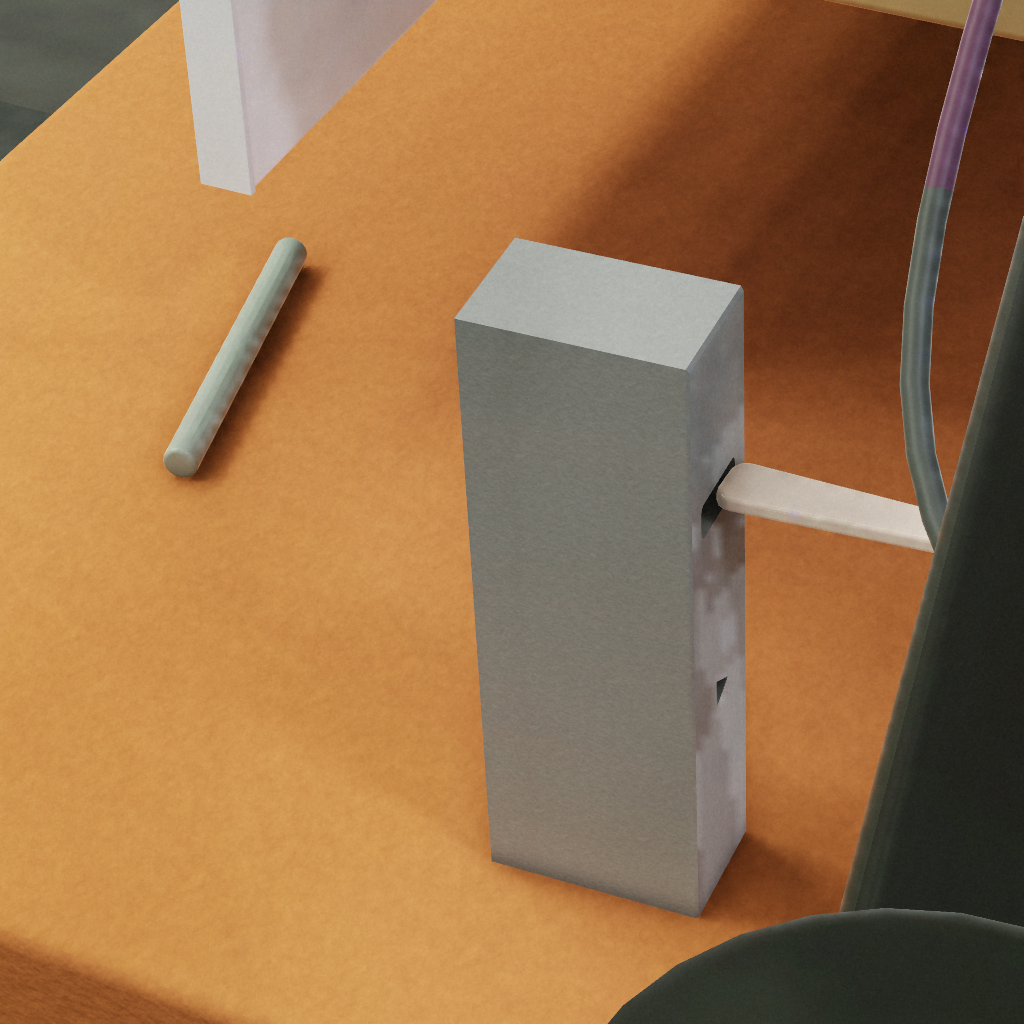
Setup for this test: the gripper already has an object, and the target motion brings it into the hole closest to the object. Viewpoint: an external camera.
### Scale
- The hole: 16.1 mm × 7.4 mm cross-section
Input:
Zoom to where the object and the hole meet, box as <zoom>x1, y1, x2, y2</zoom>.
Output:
<zoom>630, 340, 900, 610</zoom>
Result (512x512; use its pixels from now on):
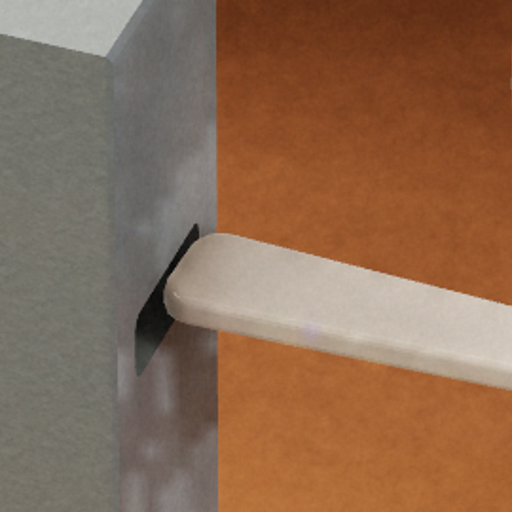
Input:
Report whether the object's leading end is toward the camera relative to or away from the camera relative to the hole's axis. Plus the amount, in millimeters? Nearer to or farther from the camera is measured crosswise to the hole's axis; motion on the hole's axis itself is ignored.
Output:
Away, 0.9 mm
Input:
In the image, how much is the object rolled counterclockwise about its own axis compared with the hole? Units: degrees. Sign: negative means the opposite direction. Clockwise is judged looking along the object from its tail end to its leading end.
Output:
-3
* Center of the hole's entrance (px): (167, 299)
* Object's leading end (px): (178, 271)
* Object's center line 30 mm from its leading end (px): (488, 343)
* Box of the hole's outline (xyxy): [134, 216, 199, 383]
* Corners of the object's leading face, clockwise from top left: (200, 226), (200, 253), (156, 317), (155, 290)
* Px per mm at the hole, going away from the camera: 3.1
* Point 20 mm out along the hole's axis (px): (374, 348)
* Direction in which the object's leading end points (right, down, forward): [-0.91, -0.22, 0.36]
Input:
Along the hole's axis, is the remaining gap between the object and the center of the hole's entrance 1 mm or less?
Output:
Yes
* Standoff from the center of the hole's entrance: 0.1 mm
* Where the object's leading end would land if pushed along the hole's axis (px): (176, 271)
